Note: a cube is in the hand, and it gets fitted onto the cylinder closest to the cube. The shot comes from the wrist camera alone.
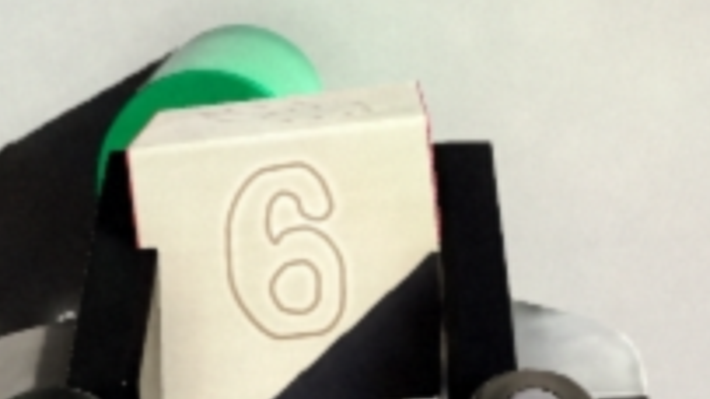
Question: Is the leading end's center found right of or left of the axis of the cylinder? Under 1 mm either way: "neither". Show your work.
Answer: Leading end at (302, 218), cylinder at (203, 182)
Gap along the axis ≈ 22.1 mm
Pushed straight on, it lands at (309, 180)
Its miss has a component of 105.7 px right
Scale that way ≈ 7.75 px/mm
Offset = 105.7 / 7.75 = 13.6 mm
Answer: right
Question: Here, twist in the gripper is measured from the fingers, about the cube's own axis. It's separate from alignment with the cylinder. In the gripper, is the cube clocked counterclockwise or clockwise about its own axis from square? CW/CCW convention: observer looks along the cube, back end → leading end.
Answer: counterclockwise
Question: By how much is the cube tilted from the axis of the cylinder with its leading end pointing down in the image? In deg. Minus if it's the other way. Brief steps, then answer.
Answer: Leading end at (302, 218)
30 mm back along its center line: (293, 276)
If it were straight, that would be at (289, 285)
The difference has a component of 8.7 px up in the image
At about 9.67 px/mm, that's 8.7 / 9.67 = 0.9 mm
Its back end leans asin(0.9 / 30) = 2° that way, so its leading end points down in the image
Answer: +2
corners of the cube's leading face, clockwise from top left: (155, 110), (418, 79), (445, 324), (187, 356)
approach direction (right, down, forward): [-0.04, -0.14, 0.99]
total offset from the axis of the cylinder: 13.6 mm
